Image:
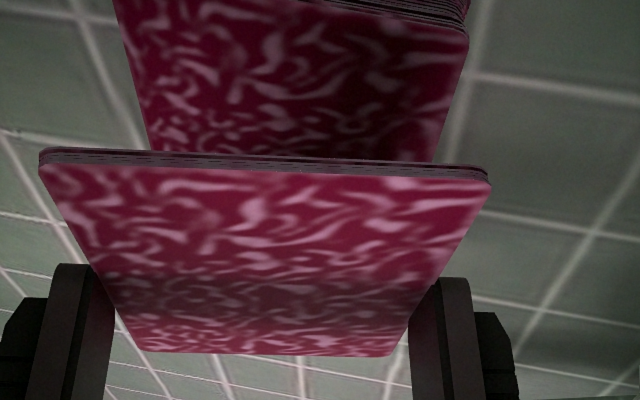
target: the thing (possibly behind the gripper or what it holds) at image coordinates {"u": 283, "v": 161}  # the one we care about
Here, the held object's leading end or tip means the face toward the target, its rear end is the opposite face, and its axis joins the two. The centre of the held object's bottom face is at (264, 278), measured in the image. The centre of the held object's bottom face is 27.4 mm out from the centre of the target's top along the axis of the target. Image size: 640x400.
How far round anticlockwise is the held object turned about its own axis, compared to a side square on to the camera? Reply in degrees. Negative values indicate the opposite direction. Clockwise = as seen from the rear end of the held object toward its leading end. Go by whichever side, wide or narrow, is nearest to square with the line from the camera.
0
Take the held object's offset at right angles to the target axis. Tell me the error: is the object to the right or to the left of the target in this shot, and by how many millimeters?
To the right, 2.2 millimeters
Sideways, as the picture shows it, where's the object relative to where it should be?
Too far right
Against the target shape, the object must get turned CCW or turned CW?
CCW
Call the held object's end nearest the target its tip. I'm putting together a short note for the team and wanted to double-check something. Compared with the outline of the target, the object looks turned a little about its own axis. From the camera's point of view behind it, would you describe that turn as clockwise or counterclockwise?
Clockwise
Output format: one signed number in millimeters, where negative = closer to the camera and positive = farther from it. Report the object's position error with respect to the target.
-3.8
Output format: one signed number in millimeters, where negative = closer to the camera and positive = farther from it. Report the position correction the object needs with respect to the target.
3.8
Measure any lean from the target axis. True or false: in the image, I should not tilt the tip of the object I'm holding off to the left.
True
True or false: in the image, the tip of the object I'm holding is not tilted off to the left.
False
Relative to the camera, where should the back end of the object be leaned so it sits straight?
Toward the camera
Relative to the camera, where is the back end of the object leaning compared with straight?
Away from the camera
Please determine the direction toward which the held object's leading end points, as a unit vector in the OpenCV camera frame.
[0.01, -0.89, 0.45]
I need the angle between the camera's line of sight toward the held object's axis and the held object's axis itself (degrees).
70
